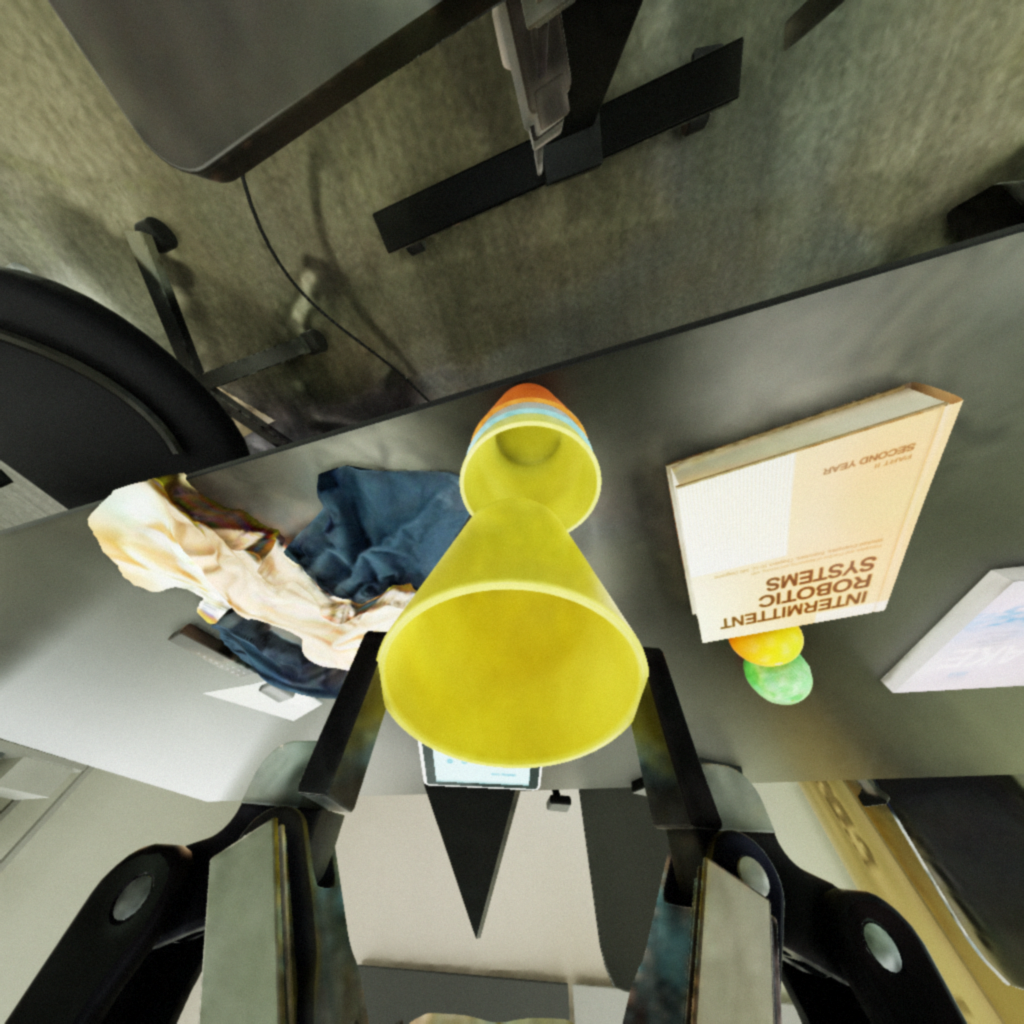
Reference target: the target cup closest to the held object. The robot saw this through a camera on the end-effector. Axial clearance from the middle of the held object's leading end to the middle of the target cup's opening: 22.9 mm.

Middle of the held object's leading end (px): [514, 544]
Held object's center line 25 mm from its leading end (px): [513, 571]
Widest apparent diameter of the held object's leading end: 103 px
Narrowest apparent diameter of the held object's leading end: 89 px
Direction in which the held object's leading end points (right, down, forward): [0.02, -0.41, 0.91]
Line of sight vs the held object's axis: 30.5 deg
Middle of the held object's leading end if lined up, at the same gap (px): [530, 514]
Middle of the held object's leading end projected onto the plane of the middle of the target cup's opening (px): [515, 518]
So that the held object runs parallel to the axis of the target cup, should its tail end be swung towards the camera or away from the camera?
Away
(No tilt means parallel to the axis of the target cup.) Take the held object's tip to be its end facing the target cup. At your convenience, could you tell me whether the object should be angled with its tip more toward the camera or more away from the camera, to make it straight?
Toward
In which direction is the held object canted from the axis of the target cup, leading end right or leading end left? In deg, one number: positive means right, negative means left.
-0.6
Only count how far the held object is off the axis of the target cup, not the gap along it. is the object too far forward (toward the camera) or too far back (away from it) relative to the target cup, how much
too far back, 20.1 mm
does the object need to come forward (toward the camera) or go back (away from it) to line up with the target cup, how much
forward, 20.1 mm
